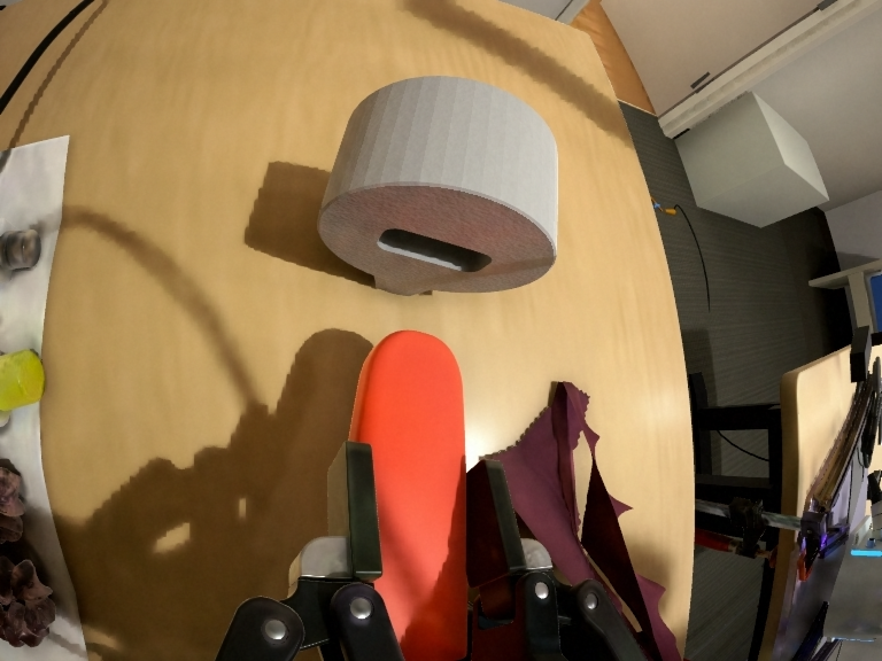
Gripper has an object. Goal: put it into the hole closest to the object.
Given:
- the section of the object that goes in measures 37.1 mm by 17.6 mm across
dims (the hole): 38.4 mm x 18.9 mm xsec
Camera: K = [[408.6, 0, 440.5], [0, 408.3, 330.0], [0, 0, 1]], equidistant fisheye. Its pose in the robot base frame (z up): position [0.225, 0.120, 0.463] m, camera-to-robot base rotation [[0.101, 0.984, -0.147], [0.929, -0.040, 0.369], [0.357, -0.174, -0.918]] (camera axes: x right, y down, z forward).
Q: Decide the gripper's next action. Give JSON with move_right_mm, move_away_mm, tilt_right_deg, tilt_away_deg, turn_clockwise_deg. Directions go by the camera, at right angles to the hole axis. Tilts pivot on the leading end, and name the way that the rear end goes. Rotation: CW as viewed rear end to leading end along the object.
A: {"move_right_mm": 2.3, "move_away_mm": -17.5, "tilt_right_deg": -5, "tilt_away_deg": 13, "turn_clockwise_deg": -6}

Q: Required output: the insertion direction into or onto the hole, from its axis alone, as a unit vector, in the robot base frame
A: [-0.97, 0.25, 0.00]

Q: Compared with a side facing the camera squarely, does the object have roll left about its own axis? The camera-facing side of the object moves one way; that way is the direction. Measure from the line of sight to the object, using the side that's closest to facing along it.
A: No

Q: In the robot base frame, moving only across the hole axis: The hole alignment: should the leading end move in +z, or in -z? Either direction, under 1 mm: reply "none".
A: +z

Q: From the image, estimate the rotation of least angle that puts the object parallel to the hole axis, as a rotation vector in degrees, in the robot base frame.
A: [4, 14, -1]

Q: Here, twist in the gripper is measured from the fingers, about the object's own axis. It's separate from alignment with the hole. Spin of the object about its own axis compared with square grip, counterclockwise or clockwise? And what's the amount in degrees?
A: 0°

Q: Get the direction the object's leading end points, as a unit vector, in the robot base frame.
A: [-0.94, 0.23, -0.24]
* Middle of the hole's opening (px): (434, 252)
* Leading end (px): (414, 338)
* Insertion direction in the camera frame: [0.13, -0.96, 0.23]
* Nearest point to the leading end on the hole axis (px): (422, 328)
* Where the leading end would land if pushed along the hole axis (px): (425, 269)
